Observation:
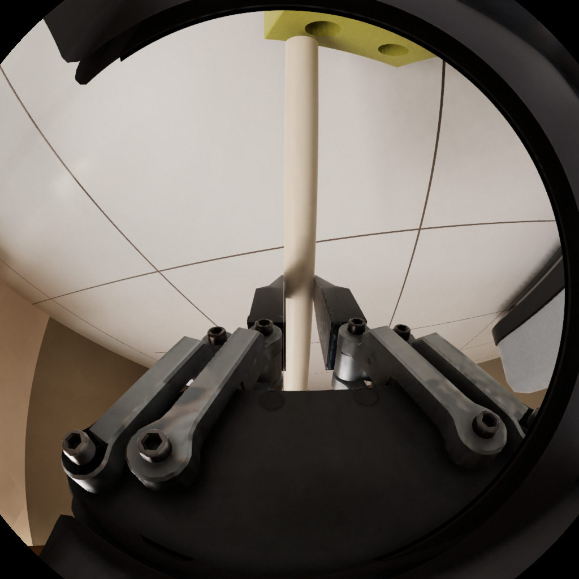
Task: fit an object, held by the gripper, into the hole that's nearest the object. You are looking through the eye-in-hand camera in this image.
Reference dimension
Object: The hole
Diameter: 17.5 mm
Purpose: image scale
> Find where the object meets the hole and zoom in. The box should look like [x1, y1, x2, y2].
[230, 0, 390, 160]
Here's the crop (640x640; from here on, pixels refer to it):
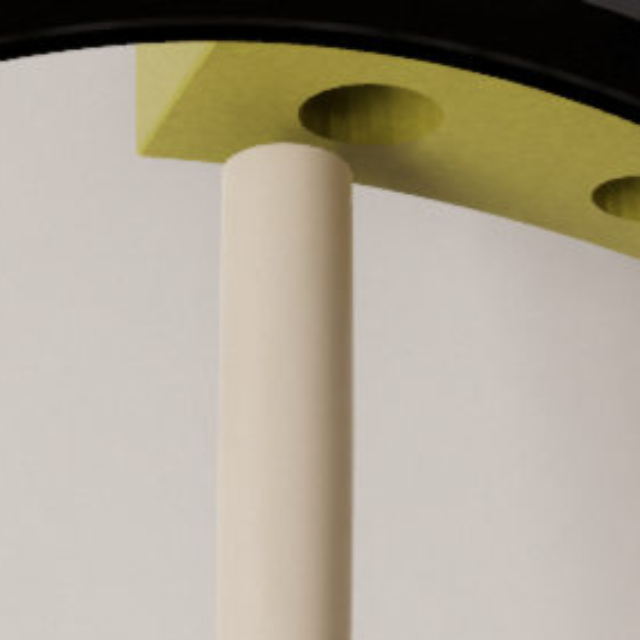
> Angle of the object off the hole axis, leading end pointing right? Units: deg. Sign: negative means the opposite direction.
+1
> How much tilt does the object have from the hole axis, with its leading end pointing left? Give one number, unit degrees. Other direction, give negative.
-1
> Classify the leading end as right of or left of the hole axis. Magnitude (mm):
left, 10.5 mm
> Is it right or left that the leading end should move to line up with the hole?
right
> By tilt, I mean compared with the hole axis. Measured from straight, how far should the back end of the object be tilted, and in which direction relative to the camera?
6°, away from the camera
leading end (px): (286, 174)
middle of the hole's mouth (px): (370, 116)
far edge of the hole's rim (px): (369, 145)
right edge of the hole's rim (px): (444, 118)
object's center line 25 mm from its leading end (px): (286, 336)
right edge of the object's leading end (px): (351, 174)
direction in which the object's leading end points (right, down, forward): [0.01, -0.92, -0.40]
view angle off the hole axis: 60°
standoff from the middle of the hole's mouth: 8.6 mm
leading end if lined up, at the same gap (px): (373, 169)
